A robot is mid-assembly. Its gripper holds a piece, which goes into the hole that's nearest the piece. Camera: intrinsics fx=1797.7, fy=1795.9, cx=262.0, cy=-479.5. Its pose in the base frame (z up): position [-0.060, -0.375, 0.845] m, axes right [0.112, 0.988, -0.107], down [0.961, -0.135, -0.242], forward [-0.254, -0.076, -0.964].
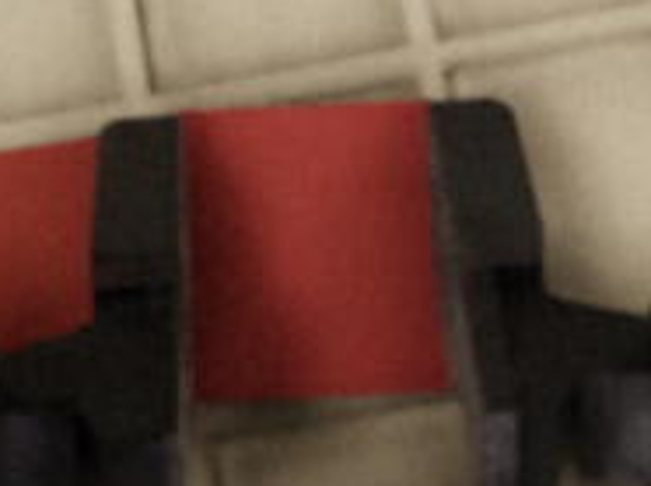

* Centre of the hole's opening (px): (310, 241)
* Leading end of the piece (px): (309, 243)
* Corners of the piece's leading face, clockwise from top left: (171, 109), (434, 97), (452, 383), (179, 396)
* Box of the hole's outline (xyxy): [153, 74, 475, 413]
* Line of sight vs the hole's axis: 9 degrees
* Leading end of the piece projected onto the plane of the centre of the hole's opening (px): (311, 240)

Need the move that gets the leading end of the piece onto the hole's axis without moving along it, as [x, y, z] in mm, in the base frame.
[0.1, 0.0, 0.0]

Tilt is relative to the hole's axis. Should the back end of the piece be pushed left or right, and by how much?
Left, 7°

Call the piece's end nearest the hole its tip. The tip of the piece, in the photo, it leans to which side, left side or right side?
left

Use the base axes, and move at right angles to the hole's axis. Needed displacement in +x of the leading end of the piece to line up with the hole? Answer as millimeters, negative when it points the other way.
+0.1

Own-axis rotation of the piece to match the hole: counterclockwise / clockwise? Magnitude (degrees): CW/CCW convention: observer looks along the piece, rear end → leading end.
8 degrees counterclockwise

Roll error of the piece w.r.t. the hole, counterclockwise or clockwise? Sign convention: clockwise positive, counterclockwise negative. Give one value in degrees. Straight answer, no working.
+8

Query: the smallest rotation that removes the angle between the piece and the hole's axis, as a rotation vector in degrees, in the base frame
[7, 0, 0]

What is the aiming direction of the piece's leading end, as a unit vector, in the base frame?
[0.00, -0.12, -0.99]

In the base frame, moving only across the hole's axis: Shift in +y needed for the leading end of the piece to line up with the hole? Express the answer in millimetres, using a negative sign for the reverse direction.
0.0
